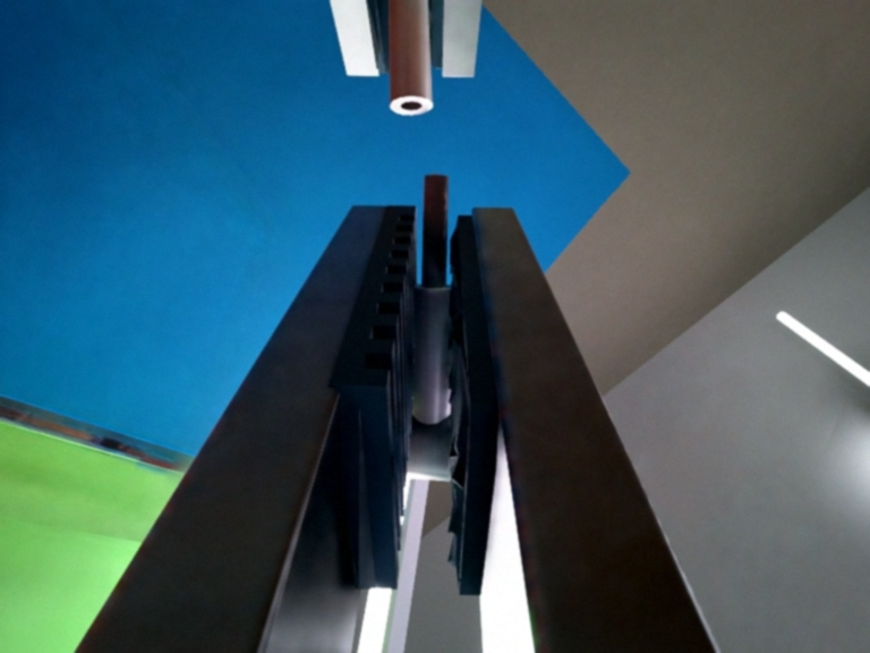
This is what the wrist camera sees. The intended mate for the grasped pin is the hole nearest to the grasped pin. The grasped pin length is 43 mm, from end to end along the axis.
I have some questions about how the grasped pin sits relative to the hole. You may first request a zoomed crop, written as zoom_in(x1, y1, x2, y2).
zoom_in(100, 0, 620, 520)
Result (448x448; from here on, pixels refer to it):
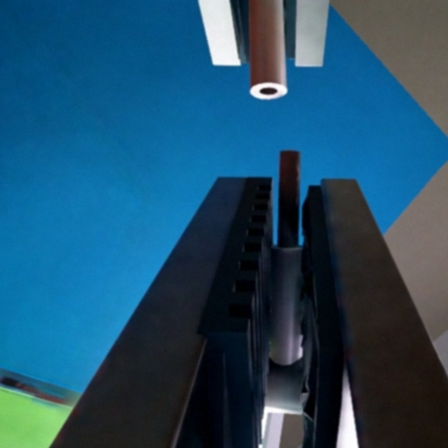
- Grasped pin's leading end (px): (290, 149)
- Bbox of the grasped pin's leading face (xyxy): [279, 148, 300, 150]
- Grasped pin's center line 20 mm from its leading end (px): (287, 278)
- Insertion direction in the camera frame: [0.02, -1.00, 0.02]
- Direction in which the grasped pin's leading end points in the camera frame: [0.02, -0.98, -0.21]
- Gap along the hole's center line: 13.8 mm
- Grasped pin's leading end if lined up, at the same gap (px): (267, 168)
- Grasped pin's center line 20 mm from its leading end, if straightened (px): (287, 281)

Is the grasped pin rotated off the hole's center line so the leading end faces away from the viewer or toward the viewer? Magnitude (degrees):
13 degrees toward

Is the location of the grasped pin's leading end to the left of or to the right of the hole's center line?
Right

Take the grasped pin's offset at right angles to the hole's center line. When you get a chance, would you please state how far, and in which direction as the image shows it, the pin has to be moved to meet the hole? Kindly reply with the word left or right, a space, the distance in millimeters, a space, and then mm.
left 3.7 mm

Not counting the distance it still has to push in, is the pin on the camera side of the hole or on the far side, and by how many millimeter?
On the camera side, 10.4 mm.

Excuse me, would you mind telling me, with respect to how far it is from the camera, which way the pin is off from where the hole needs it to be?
Too near the camera
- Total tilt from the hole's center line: 13 degrees
